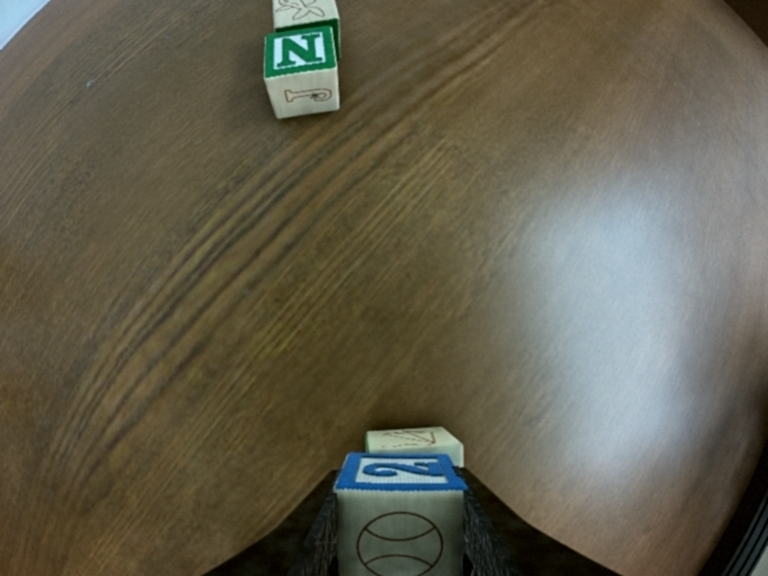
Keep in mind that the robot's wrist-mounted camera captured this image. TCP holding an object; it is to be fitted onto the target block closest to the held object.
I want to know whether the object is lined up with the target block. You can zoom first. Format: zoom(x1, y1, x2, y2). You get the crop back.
zoom(260, 356, 480, 576)
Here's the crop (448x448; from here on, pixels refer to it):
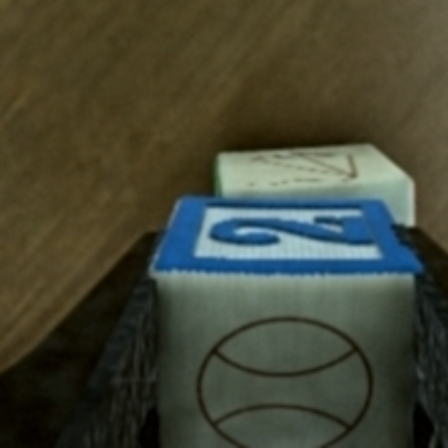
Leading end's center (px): x=279, y=290
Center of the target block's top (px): x=321, y=279
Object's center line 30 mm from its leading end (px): x=284, y=390
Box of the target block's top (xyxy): [217, 178, 417, 369]
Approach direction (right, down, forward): [-0.07, 0.18, 0.98]
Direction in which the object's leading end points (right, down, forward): [0.02, 0.17, 0.99]
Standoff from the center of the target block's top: 3 mm
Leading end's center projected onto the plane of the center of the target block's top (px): x=277, y=283
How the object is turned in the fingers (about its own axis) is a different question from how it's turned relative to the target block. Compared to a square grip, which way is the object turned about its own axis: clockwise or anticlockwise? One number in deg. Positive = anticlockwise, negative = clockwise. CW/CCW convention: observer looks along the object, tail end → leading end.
-2
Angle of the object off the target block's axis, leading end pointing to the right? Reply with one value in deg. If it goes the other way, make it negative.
+5
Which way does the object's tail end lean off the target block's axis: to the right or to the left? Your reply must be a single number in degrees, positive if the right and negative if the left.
-5
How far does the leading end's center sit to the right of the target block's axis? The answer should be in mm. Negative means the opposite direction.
-6
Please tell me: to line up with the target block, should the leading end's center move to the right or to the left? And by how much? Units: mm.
Right, 6 mm
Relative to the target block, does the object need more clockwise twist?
No.
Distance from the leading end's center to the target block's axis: 7 mm
